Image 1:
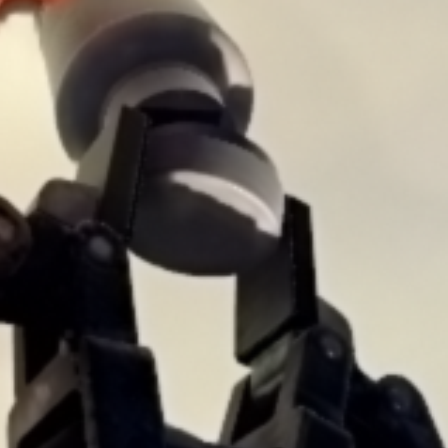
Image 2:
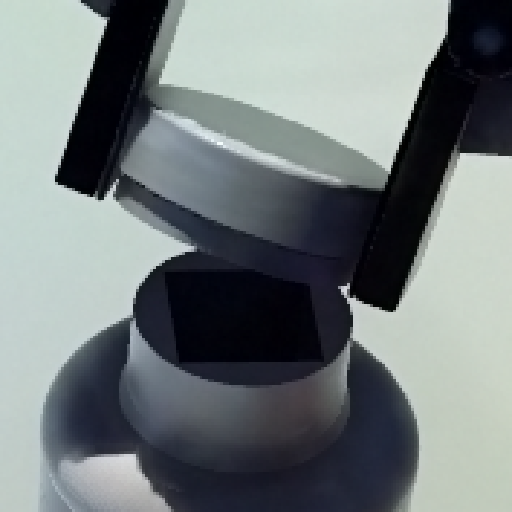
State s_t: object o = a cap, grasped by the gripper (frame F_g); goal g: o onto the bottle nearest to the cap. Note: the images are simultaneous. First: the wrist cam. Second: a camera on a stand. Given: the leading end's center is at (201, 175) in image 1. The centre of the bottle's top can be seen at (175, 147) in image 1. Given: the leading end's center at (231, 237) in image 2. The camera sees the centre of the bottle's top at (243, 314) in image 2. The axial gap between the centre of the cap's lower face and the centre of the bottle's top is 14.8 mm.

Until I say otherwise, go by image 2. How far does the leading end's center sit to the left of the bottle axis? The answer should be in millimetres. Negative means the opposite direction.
+2.7
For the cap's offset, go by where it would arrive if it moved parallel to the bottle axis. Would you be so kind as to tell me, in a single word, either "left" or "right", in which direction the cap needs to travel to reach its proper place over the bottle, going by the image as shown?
right
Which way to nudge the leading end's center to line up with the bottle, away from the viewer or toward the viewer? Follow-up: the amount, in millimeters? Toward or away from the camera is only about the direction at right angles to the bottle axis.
away, 0.9 mm
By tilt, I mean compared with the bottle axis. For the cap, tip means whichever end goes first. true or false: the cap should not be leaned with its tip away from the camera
false
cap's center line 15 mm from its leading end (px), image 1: (190, 227)
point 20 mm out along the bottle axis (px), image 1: (195, 188)
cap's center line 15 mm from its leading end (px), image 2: (268, 140)
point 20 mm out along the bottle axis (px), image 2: (254, 206)
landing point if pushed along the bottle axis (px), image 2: (223, 316)
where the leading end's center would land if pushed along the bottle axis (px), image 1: (186, 146)
